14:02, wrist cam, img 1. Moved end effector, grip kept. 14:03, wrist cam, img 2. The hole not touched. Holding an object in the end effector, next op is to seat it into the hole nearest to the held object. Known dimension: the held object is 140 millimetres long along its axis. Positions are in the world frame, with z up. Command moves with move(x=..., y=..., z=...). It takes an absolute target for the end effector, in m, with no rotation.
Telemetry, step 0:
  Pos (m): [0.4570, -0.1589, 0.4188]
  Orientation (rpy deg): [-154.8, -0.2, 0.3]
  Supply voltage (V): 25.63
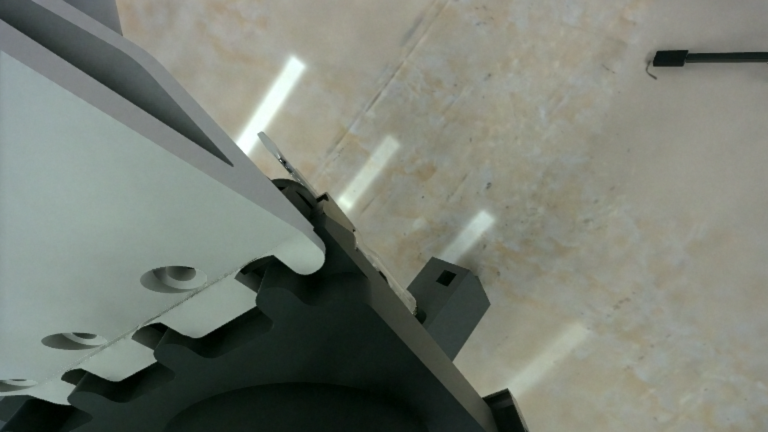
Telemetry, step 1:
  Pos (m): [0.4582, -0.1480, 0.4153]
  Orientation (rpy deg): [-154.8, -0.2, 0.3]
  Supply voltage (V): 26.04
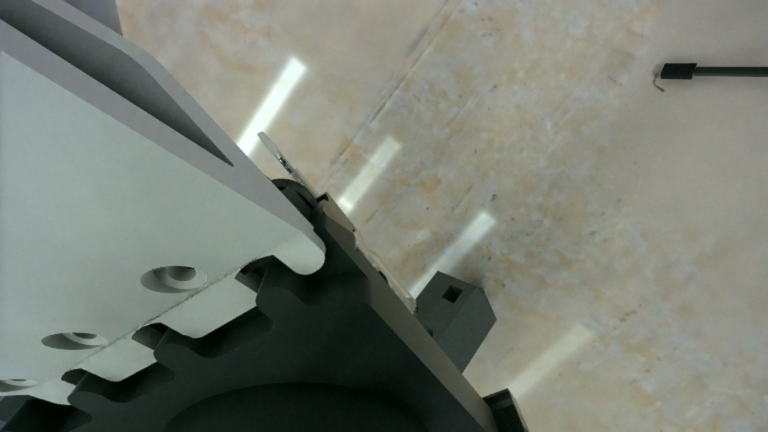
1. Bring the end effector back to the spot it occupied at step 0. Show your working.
Now at [0.4582, -0.1480, 0.4153]
Move by [-0.0012, -0.0109, 0.0035]
x: 0.4582 - 0.0012 = 0.4570
y: -0.1480 - 0.0109 = -0.1589
z: 0.4153 + 0.0035 = 0.4188
Answer: move(x=0.4570, y=-0.1589, z=0.4188)
